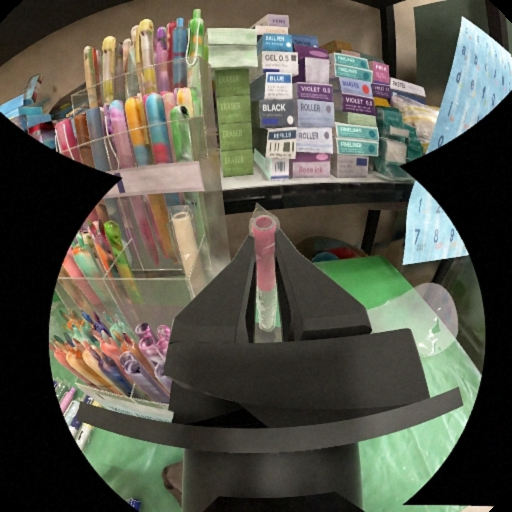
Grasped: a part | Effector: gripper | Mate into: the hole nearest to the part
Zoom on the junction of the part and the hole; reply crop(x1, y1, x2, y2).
crop(210, 250, 330, 370)
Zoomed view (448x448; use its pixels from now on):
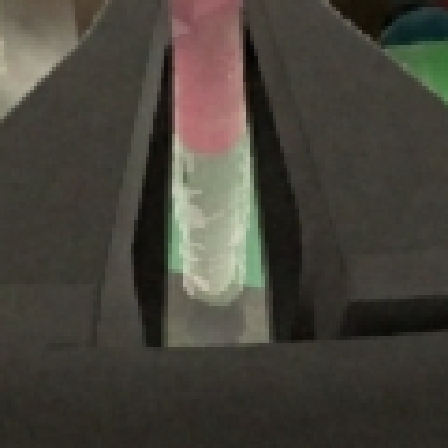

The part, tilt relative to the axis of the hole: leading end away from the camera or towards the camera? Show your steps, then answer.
If it were straight, the part would be seen about 38° from end-on
It's seen about 21° from end-on
Its rear end leans 38 - 21 = 17° towards the camera, so its leading end points away from the camera
Final answer: Away

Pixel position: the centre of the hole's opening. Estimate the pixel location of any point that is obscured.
[215, 321]

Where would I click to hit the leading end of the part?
[214, 278]

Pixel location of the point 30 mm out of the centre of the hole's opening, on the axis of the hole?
[214, 256]

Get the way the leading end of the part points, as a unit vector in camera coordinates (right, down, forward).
[0.05, 0.61, 0.79]

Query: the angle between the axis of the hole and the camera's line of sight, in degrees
35

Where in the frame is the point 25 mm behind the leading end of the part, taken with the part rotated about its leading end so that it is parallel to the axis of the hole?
[213, 215]

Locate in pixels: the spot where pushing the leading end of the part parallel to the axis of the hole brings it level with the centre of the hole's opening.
[215, 329]
